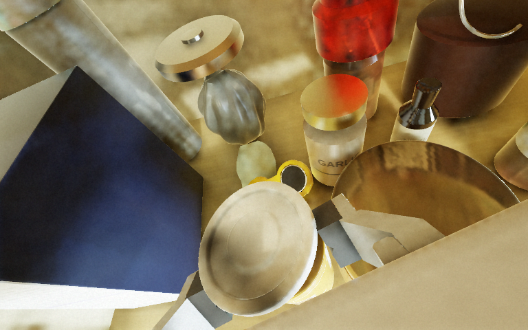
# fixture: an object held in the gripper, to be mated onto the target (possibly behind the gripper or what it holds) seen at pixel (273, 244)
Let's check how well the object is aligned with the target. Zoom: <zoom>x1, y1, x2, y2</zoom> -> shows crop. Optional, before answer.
<zoom>130, 100, 360, 330</zoom>
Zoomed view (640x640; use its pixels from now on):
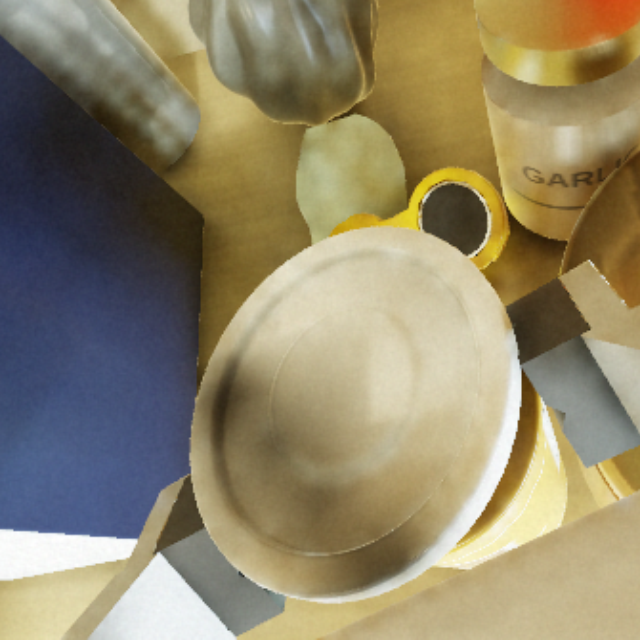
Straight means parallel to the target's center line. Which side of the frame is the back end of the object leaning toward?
Left
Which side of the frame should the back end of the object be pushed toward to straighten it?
Right
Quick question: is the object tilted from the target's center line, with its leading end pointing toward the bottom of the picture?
Yes
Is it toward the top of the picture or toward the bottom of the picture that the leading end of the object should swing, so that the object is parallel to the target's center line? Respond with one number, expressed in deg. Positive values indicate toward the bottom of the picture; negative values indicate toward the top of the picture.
-6.8
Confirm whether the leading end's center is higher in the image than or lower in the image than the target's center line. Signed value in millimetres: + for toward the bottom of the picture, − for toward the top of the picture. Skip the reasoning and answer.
4.2
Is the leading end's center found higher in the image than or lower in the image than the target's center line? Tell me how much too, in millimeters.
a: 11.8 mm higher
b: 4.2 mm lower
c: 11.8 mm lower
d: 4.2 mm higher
b
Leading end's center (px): (350, 391)
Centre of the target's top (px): (399, 401)
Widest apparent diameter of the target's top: 288 px
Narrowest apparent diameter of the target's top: 264 px
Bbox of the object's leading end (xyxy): [208, 239, 522, 603]
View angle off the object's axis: 36.7°
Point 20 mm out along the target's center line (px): (365, 370)
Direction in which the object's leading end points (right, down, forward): [0.47, 0.58, 0.67]
